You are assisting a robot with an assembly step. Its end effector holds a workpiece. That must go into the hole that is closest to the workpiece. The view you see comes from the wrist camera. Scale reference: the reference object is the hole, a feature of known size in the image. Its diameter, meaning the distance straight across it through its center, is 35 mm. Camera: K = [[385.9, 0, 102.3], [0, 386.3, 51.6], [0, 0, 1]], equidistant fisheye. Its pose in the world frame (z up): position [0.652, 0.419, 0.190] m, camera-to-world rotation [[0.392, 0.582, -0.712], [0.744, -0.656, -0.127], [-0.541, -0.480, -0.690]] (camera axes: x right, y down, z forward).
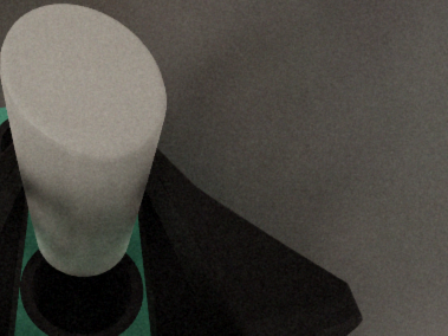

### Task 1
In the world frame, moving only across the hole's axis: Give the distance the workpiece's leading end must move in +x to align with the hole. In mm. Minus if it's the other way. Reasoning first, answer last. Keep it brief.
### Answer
Move right ≈ 3.2 mm, along [0.51, 0.63, -0.58]
Move away from the camera ≈ -19.8 mm, along [-0.86, 0.38, -0.35]
x: 3.2 × 0.51 + -19.8 × -0.86 = 18.7 mm
Answer: 18.7
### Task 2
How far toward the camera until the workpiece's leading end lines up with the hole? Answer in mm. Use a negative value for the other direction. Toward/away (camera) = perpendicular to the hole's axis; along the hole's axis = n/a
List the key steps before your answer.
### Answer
Leading end at x=82, y=234, hole at x=82, y=287
Gap along the axis ≈ 3.3 mm
Pushed straight in, it lands at x=82, y=238
Its miss has a component of 48.4 px away from the camera
Scale that way ≈ 2.44 px/mm
Offset = 48.4 / 2.44 = 19.8 mm
Answer: 19.8
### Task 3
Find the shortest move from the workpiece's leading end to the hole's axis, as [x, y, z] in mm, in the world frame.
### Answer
[18.7, -5.4, 5.0]
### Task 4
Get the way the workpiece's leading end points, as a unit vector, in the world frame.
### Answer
[-0.04, -0.62, -0.79]
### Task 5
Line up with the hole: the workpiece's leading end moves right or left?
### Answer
Right
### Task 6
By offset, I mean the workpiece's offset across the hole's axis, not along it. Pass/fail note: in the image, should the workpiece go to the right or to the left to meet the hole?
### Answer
To the right
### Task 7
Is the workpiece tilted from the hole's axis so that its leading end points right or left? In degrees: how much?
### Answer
Right, 3°
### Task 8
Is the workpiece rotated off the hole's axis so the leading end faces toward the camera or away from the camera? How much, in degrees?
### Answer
Away, 5°
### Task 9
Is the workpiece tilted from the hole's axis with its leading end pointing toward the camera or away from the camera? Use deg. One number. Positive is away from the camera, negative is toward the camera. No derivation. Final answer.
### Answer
5
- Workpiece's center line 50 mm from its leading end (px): x=84, y=163
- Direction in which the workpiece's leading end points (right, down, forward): [-0.05, 0.76, 0.65]
